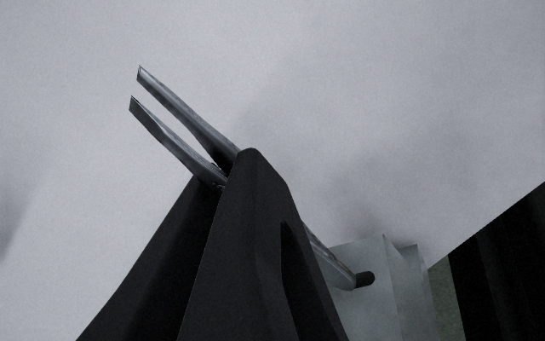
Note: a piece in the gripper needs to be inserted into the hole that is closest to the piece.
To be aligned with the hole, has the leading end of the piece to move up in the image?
yes
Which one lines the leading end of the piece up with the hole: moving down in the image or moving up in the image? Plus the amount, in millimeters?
2 mm up
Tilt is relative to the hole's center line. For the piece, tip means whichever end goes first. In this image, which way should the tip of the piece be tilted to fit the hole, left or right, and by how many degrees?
Left, 4 degrees
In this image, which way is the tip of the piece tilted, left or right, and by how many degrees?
Right, 4 degrees
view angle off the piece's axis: 31°
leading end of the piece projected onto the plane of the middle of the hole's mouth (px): (351, 289)
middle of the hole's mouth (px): (359, 280)
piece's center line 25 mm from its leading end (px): (309, 249)
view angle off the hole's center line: 23°
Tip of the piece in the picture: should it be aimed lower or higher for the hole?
higher
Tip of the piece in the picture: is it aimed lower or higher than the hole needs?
lower
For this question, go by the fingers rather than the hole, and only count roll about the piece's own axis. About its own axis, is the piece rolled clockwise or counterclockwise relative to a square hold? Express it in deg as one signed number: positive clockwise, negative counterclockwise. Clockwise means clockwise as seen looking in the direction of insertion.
8
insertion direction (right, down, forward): [0.42, 0.41, 0.81]
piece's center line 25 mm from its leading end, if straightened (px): (315, 260)
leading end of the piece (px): (350, 288)
